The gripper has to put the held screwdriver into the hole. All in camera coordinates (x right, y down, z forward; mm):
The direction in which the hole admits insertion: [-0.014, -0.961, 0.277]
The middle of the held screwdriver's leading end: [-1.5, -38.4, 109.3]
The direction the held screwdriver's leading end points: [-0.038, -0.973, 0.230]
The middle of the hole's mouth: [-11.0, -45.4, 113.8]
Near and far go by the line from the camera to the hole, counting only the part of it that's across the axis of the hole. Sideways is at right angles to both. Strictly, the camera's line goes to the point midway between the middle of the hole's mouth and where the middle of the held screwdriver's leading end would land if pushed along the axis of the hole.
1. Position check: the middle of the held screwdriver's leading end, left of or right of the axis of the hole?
right

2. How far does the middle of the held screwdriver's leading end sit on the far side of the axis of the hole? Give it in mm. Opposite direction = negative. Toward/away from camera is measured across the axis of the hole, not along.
-2.9

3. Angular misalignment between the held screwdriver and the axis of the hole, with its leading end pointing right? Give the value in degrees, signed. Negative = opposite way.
-2

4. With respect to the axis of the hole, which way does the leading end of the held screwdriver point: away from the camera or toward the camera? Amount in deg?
toward, 3°
